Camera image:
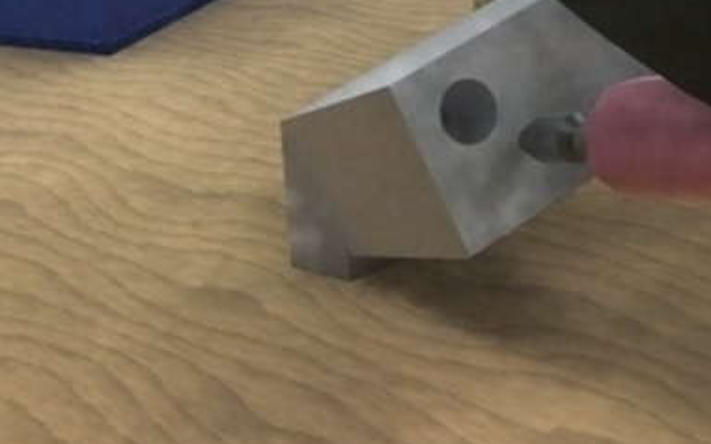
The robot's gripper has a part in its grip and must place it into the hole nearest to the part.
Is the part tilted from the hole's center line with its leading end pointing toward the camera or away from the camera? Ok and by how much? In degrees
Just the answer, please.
1° toward
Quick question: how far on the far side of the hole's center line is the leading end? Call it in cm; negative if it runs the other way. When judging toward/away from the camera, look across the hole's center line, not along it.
0.70
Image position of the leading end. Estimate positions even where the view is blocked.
[527, 139]
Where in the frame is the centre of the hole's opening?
[468, 112]
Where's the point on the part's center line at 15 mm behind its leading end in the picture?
[610, 137]
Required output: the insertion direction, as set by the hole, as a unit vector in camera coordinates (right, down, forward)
[-0.31, -0.06, 0.95]
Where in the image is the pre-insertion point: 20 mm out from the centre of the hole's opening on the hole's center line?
[570, 88]
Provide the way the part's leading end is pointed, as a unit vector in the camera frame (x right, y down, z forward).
[-0.35, -0.14, 0.93]
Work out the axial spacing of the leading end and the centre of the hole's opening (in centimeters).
0.11
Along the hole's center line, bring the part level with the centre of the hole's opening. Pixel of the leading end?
[522, 140]
